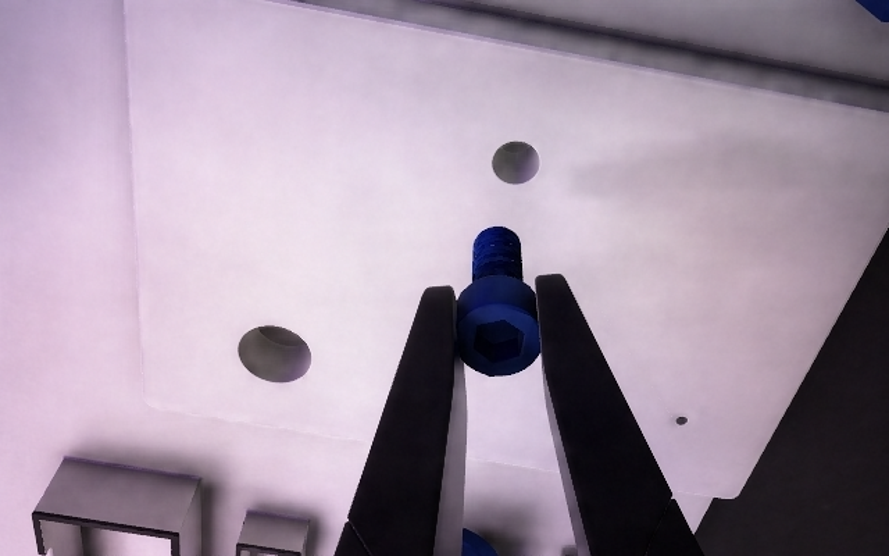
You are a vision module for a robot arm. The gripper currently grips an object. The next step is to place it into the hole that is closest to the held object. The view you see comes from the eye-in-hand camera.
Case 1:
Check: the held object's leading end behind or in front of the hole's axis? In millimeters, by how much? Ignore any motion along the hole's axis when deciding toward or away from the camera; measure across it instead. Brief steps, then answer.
Leading end at (496, 245), hole at (516, 163)
Gap along the axis ≈ 25.8 mm
Pushed straight in, it lands at (497, 175)
Its miss has a component of 11.4 px away from the viewer
Scale that way ≈ 4.64 px/mm
Offset = 11.4 / 4.64 = 2.5 mm
So: 2.5 mm behind
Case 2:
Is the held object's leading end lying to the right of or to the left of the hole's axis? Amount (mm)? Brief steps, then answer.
Leading end at (496, 245), hole at (516, 163)
Gap along the axis ≈ 25.8 mm
Pushed straight in, it lands at (497, 175)
Its miss has a component of 19.2 px to the left
Scale that way ≈ 5.17 px/mm
Offset = 19.2 / 5.17 = 3.7 mm
So: 3.7 mm left
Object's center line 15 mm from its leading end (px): (497, 291)
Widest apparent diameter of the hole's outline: 47 px
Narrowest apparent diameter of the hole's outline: 42 px
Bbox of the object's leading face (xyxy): [473, 224, 520, 266]
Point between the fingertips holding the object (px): (486, 294)
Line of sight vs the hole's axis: 27°
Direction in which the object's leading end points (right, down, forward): [0.05, -0.51, 0.86]
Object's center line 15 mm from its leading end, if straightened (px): (496, 297)
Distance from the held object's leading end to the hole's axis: 4.4 mm
